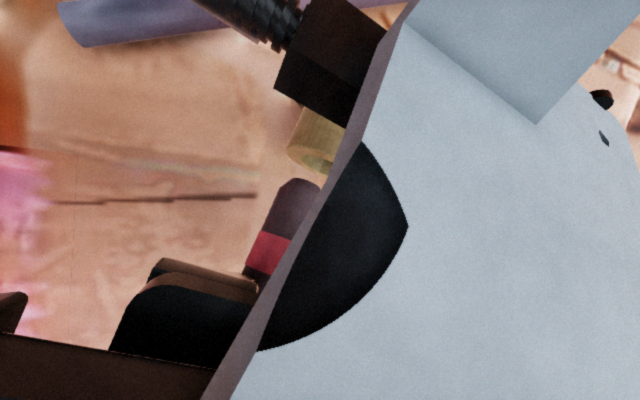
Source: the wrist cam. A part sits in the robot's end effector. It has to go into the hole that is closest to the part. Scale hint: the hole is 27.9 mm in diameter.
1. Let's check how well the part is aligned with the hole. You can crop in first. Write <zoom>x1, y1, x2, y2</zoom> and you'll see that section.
<zoom>230, 130, 410, 310</zoom>
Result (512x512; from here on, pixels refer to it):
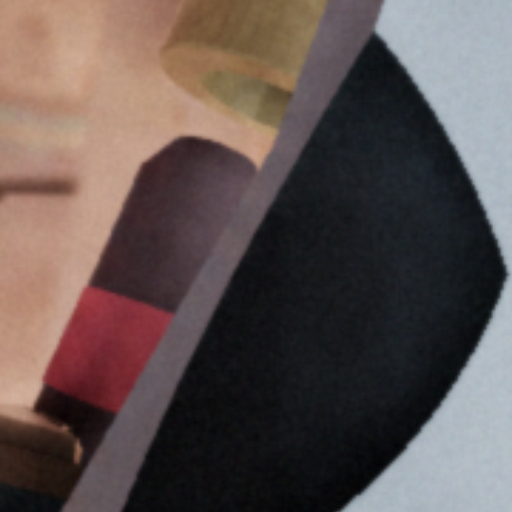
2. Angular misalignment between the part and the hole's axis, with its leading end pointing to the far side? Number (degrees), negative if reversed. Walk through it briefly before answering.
If it were straight, the part would be seen about 80° from end-on
It's seen about 75° from end-on
Its rear end leans 80 - 75 = 5° to the near side, so its leading end points to the far side
So: 5
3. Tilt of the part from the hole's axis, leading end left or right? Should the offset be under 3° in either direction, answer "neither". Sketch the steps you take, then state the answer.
Leading end at (216, 154)
30 mm back along its center line: (157, 311)
If it were straight, that would be at (152, 308)
The difference has a component of 6.5 px right
At about 5.72 px/mm, that's 6.5 / 5.72 = 1.1 mm
Its rear end leans asin(1.1 / 30) = 2° that way, so its leading end points left
So: neither
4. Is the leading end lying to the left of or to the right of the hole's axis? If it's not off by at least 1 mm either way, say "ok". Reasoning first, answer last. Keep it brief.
Leading end at (216, 154), hole at (268, 106)
Gap along the axis ≈ 12.7 mm
Pushed straight in, it lands at (242, 92)
Its miss has a component of 29.5 px left
Scale that way ≈ 5.34 px/mm
Offset = 29.5 / 5.34 = 5.5 mm
So: Left
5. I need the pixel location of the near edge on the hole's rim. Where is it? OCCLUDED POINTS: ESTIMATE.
(278, 86)
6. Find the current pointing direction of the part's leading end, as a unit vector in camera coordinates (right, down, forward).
[0.32, -0.92, 0.23]
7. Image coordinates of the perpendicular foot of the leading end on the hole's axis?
(243, 168)
